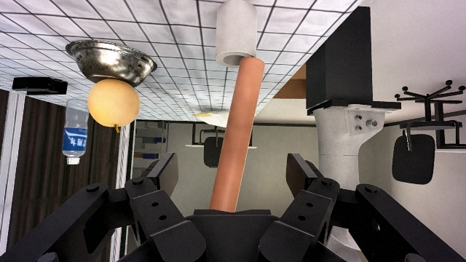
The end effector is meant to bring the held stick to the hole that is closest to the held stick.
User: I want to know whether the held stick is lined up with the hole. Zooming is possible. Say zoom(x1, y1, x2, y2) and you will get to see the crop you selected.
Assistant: zoom(190, 40, 300, 150)
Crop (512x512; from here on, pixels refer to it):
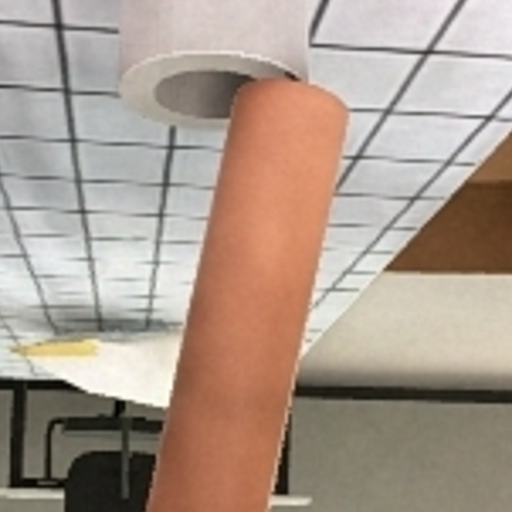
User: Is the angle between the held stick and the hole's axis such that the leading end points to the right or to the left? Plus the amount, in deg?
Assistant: right, 9.9°
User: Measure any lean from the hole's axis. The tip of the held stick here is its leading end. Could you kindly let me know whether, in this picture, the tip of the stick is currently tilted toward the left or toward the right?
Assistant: The tip is tilted toward the right.
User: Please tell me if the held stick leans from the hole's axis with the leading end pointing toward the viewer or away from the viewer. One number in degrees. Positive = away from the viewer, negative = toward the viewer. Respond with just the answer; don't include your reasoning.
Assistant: -0.6
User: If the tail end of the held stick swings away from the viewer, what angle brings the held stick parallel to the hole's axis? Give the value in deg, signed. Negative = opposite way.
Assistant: -0.6
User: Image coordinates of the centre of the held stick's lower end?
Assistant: (293,100)
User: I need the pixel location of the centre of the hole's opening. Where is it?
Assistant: (212,95)
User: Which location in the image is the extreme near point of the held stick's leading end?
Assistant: (295,76)
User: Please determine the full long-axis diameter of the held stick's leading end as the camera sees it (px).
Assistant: 115 px
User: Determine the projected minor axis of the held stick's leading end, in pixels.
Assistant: 46 px
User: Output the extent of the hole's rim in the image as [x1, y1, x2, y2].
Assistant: [152, 69, 272, 118]
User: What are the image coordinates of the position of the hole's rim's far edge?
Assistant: (214,119)
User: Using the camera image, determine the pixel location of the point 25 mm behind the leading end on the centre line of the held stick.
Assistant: (271,208)
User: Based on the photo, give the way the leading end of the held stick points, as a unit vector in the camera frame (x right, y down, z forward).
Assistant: [0.20, -0.98, 0.07]
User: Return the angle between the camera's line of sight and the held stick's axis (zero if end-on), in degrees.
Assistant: 67.7°
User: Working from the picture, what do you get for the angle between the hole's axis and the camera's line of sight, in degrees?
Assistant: 67.0°
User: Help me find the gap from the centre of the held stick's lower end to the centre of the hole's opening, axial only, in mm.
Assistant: 3 mm
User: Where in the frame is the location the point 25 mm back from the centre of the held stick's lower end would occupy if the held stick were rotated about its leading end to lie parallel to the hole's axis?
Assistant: (290,210)
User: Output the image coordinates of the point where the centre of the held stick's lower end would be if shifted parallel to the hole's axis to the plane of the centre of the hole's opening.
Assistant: (293,89)
